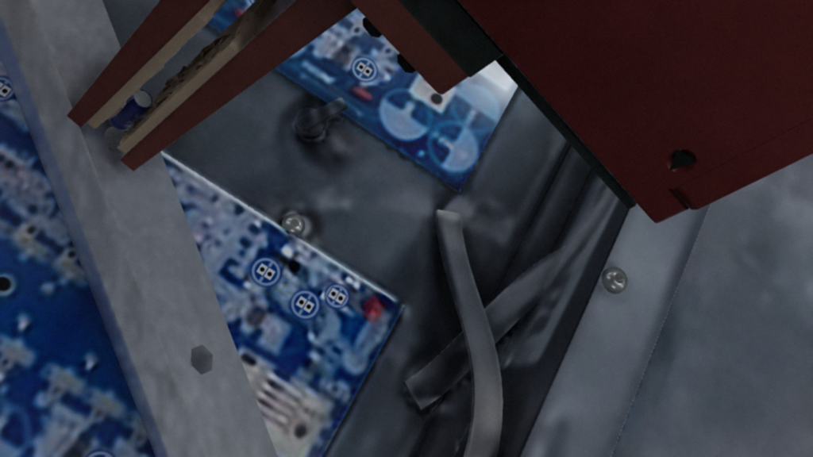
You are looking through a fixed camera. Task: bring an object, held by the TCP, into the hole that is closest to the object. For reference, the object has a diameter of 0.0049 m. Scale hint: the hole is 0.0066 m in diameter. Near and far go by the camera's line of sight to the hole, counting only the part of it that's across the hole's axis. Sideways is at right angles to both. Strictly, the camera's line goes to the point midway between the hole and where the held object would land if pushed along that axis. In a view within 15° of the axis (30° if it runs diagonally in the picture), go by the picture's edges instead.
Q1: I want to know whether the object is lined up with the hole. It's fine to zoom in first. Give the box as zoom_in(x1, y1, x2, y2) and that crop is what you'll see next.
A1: zoom_in(50, 40, 180, 170)
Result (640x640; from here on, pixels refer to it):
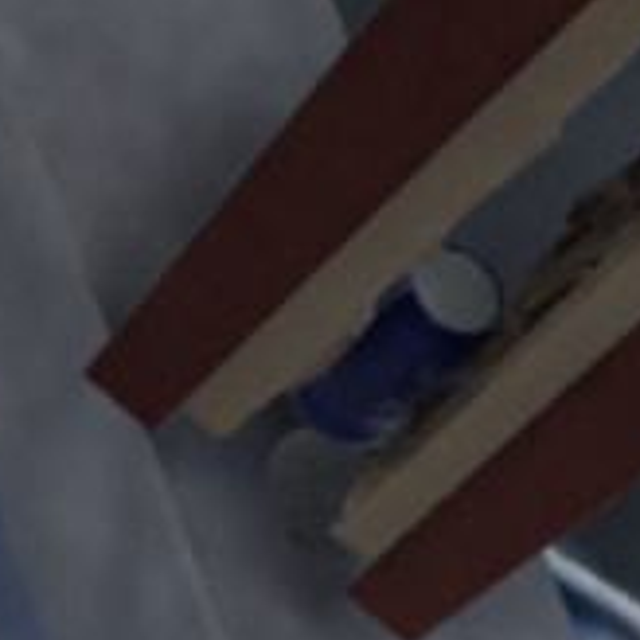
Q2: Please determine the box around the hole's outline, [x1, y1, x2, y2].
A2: [267, 427, 401, 572]
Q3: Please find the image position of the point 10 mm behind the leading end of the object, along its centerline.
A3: (446, 300)
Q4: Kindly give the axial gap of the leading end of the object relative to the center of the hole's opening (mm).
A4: 2
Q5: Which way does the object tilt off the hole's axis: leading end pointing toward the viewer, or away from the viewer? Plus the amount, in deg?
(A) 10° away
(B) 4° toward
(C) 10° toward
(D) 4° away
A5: A
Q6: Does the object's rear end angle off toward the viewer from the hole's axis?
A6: yes
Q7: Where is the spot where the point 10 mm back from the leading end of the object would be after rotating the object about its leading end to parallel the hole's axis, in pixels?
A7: (488, 303)
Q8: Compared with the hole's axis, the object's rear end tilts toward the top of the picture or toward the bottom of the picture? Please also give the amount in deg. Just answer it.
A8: 5° up
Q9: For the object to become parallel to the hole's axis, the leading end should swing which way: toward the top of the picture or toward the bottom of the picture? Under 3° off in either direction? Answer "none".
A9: up
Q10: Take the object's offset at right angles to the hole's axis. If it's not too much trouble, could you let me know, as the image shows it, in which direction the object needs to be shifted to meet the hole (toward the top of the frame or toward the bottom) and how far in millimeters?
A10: Toward the bottom of the frame, 3 mm
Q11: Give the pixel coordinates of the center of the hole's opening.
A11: (335, 499)
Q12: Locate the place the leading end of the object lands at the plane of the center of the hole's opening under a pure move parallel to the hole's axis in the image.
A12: (307, 418)
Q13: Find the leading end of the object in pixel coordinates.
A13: (338, 398)
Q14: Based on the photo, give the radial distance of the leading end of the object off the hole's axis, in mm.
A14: 4
